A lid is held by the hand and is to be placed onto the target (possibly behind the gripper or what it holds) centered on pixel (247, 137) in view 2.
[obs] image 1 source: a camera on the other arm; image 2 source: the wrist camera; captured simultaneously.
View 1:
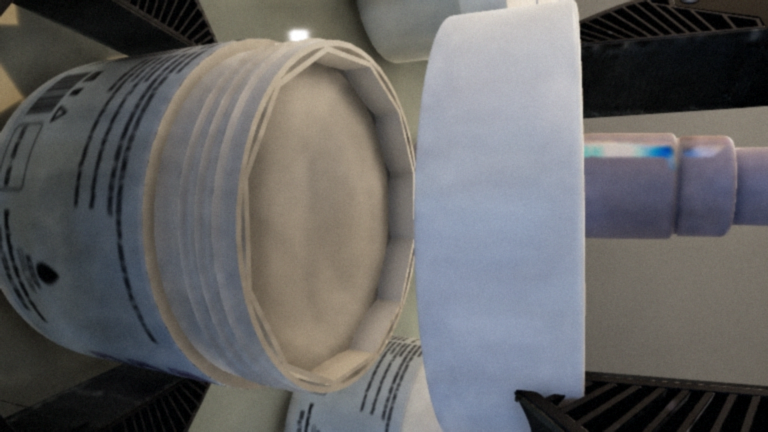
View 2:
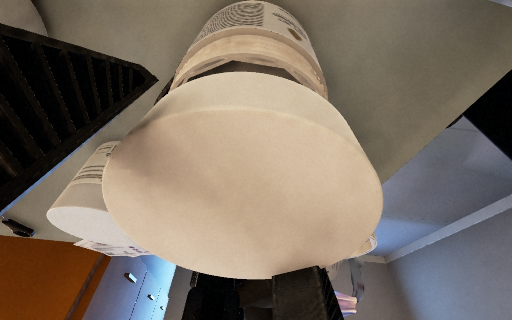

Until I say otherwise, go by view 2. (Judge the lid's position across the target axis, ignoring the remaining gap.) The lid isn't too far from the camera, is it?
No, it isn't.
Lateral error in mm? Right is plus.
1.7 mm
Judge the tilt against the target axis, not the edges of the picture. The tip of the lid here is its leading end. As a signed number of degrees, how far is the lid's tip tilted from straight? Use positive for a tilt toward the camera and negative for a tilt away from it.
-8°
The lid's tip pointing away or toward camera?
away
